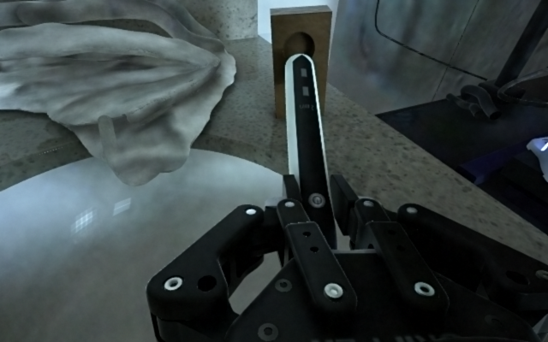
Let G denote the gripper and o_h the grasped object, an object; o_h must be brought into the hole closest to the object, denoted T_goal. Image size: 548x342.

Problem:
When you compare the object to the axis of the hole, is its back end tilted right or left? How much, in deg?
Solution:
6° left

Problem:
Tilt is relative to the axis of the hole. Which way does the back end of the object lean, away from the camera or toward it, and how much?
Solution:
Away from the camera, 20 degrees.

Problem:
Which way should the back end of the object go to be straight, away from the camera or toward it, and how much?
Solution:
Toward the camera, 20 degrees.

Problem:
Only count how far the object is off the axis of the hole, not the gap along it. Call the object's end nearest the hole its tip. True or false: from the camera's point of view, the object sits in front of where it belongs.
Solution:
False

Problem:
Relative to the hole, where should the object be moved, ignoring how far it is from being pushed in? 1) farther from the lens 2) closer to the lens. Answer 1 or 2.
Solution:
2

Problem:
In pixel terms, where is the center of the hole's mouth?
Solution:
[298, 49]

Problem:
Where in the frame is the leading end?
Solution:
[299, 64]

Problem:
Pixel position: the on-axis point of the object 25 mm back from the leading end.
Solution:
[301, 87]

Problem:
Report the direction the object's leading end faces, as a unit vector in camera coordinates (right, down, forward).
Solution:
[-0.03, -0.89, 0.46]

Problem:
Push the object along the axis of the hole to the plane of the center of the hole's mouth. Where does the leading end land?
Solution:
[296, 56]
